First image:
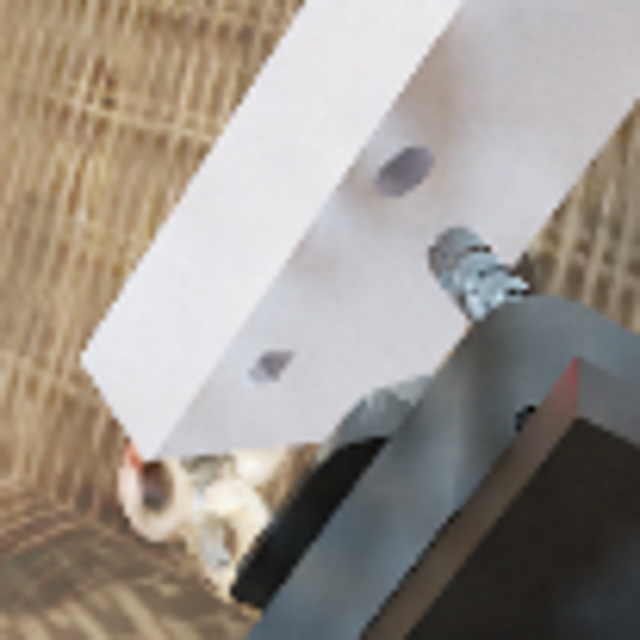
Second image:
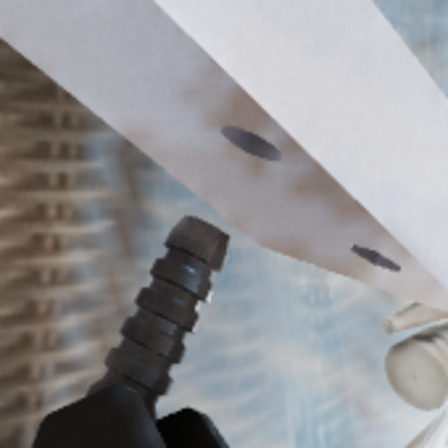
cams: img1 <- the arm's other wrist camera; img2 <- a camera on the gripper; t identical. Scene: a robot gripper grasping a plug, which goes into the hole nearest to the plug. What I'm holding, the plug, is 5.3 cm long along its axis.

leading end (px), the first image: x=446, y=244
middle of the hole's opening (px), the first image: x=404, y=172
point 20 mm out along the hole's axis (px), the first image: x=482, y=263
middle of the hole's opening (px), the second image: x=251, y=143
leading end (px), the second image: x=207, y=225
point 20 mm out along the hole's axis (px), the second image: x=187, y=262
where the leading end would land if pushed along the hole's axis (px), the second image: x=253, y=140
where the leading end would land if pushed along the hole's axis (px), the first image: x=392, y=179
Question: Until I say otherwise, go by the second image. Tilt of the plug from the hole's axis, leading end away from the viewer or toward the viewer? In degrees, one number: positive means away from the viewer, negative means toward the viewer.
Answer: 1.3
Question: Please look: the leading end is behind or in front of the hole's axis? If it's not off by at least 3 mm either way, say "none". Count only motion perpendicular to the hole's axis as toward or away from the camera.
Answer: none
